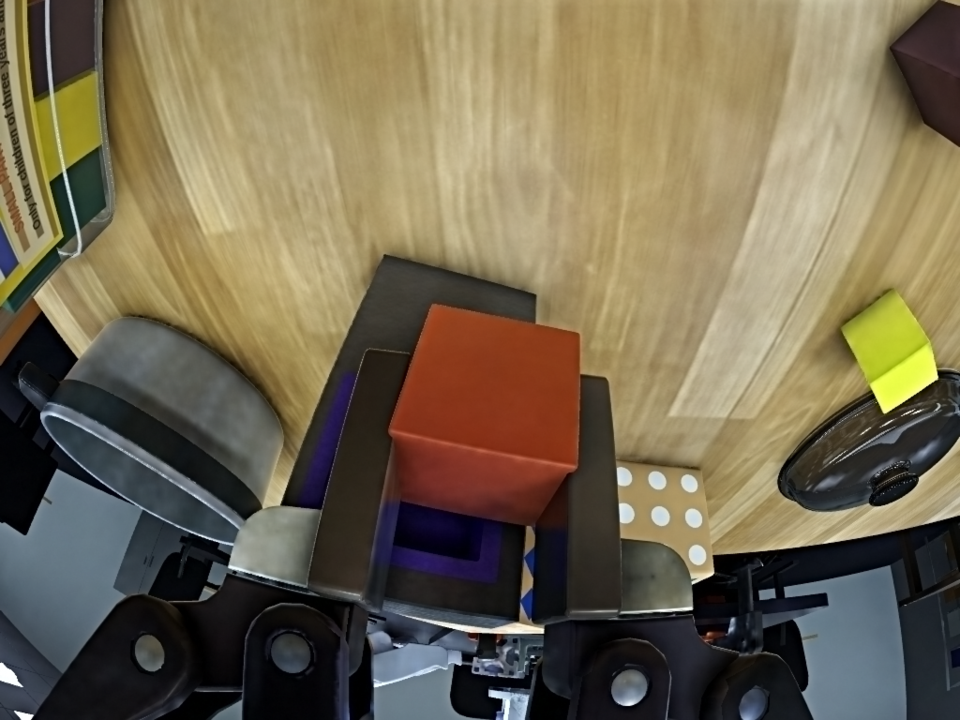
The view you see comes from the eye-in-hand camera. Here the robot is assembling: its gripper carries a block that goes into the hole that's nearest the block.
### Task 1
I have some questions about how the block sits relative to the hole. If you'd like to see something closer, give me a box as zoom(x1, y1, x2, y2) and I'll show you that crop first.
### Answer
zoom(160, 230, 620, 690)
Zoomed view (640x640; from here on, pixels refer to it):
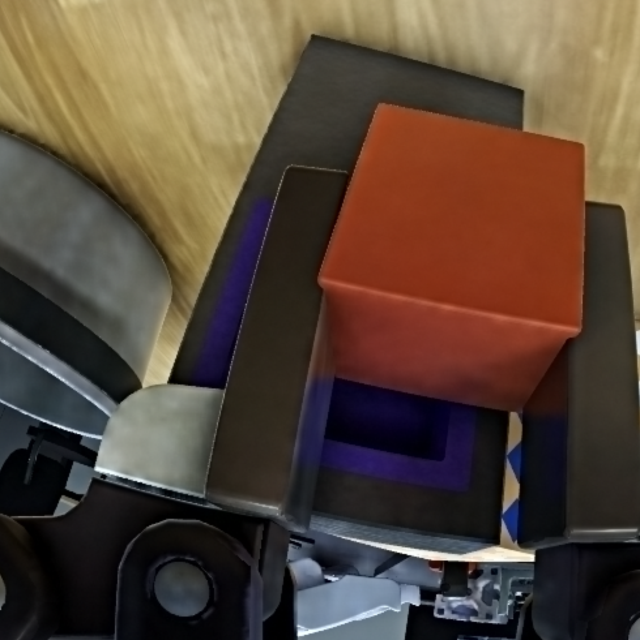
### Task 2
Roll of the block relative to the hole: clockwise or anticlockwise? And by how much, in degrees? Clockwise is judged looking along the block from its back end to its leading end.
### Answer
3 degrees clockwise
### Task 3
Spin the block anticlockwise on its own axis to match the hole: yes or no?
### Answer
yes
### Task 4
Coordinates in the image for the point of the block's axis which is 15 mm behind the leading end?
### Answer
[456, 255]
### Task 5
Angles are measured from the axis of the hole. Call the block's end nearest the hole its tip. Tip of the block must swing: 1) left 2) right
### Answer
1
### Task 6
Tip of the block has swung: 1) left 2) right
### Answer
2
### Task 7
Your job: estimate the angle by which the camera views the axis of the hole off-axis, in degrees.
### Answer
25
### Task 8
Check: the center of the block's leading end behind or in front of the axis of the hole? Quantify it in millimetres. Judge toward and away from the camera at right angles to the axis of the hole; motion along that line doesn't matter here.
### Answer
7 mm behind
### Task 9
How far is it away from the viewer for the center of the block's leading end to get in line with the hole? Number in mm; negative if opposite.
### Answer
-7
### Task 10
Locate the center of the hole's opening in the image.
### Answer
[349, 335]
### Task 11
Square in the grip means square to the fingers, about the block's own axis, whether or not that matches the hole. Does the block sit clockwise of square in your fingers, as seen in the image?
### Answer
Yes
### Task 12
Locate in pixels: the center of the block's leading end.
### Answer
[442, 313]
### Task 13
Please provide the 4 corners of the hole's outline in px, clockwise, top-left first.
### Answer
[273, 221], [466, 269], [444, 462], [211, 409]
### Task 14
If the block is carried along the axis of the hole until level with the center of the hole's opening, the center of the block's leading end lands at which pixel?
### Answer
[437, 321]
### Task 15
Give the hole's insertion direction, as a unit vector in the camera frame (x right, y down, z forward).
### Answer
[-0.25, 0.62, 0.74]
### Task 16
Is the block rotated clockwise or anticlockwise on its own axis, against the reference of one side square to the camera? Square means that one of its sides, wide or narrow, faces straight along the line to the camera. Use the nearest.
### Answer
anticlockwise
